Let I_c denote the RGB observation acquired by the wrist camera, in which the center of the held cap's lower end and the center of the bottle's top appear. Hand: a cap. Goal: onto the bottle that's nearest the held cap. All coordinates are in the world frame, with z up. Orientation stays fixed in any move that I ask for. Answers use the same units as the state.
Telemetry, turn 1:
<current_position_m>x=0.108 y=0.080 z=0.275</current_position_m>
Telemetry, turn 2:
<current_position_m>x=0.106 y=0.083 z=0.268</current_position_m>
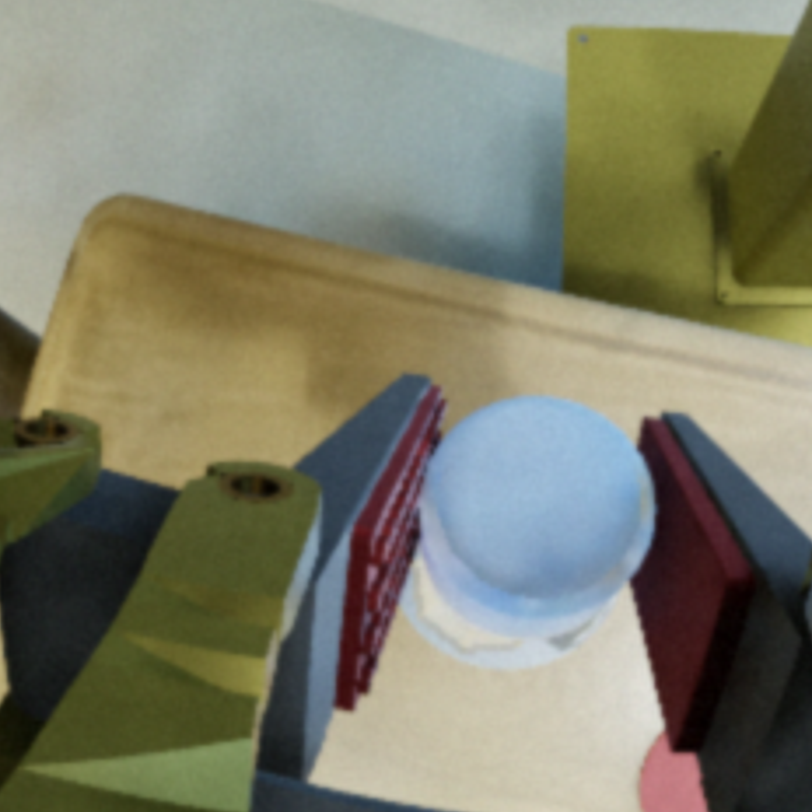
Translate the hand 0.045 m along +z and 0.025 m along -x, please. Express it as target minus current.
x=-0.025 y=0.000 z=0.045
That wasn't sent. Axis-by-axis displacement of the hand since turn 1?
x=-0.002 y=0.003 z=-0.007
